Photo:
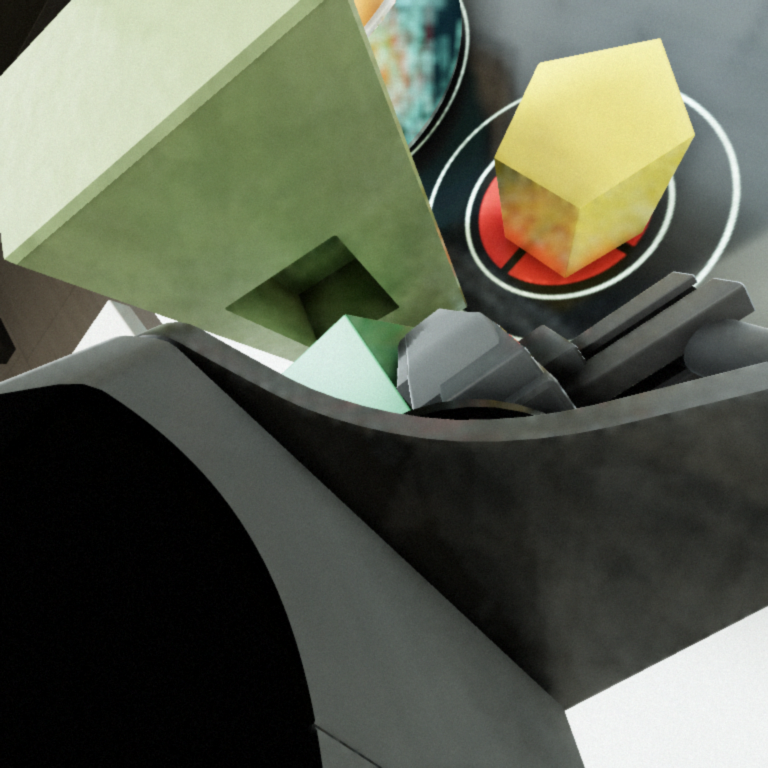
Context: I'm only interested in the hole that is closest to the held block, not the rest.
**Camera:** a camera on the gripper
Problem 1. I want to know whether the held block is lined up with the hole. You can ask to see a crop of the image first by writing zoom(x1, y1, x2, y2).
zoom(160, 100, 560, 500)
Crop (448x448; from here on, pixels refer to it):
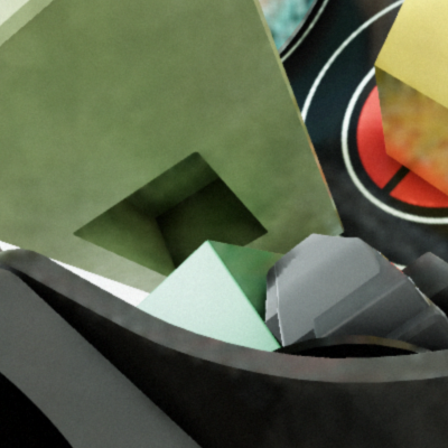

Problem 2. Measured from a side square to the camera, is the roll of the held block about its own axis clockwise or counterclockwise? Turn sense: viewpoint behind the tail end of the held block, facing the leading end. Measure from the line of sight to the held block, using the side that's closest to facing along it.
Counterclockwise

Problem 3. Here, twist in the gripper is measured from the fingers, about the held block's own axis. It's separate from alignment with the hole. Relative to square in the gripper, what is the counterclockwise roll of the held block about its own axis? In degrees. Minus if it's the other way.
7

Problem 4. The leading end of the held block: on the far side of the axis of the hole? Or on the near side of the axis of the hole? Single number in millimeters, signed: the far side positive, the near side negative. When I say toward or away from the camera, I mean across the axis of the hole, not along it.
0.3

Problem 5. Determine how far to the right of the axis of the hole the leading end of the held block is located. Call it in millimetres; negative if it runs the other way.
0.5

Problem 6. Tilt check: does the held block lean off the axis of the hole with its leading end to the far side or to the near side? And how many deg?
Near side, 5°

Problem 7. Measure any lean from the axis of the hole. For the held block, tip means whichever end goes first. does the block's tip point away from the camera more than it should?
no
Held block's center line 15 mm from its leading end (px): [250, 344]
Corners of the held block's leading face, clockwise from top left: [109, 329], [207, 237], [288, 254], [214, 315]

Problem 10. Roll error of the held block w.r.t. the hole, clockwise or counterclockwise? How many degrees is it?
Counterclockwise, 10°

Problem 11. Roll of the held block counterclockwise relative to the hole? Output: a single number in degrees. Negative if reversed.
10

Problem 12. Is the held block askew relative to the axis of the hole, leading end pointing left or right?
Left

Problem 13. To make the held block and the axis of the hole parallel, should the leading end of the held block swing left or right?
Right
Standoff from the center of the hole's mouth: 13.9 mm
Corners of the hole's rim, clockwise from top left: [71, 233], [196, 150], [268, 232], [180, 283]
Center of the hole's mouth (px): [186, 232]
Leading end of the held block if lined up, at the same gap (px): [209, 286]
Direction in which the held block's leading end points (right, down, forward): [-0.55, -0.81, 0.18]
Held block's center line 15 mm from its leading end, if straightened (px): [238, 349]
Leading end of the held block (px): [211, 286]
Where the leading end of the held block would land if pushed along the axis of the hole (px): [189, 232]
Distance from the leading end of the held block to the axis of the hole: 0.6 mm
